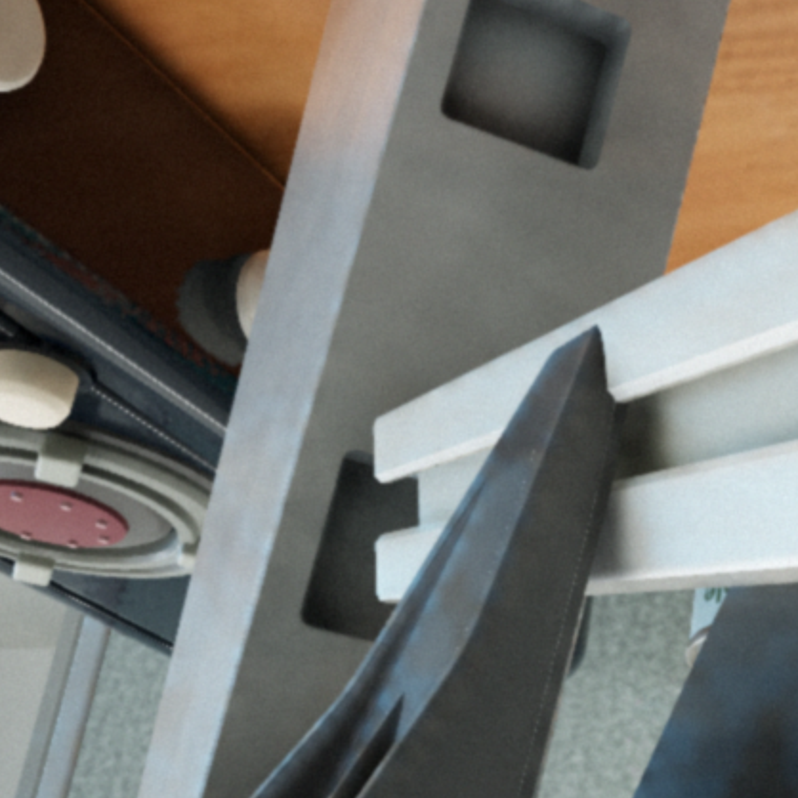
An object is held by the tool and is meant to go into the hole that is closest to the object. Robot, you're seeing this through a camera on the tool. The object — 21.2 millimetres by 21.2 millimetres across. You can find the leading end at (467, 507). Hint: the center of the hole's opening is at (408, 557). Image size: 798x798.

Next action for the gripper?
Twist the object 16 deg clockwise, as seen from its rear end. Move the object 4.9 mm down in the image. Then guide it straight in.

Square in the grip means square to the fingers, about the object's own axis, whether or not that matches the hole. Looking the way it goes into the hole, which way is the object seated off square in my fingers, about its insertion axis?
Counterclockwise

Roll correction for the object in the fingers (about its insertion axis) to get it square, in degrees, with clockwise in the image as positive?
16°
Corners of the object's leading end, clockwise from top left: (373, 414), (552, 417), (557, 597), (376, 603)
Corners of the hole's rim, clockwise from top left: (345, 446), (513, 495), (470, 665), (297, 623)
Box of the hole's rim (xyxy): [297, 446, 513, 665]
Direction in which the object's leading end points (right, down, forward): [-0.42, 0.11, 0.90]

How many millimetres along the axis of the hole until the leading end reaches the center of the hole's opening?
Hard to tell from nearly end-on: roughly 20 to 43 mm. A side view would help.
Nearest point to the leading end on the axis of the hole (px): (461, 550)
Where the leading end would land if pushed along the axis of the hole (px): (413, 519)
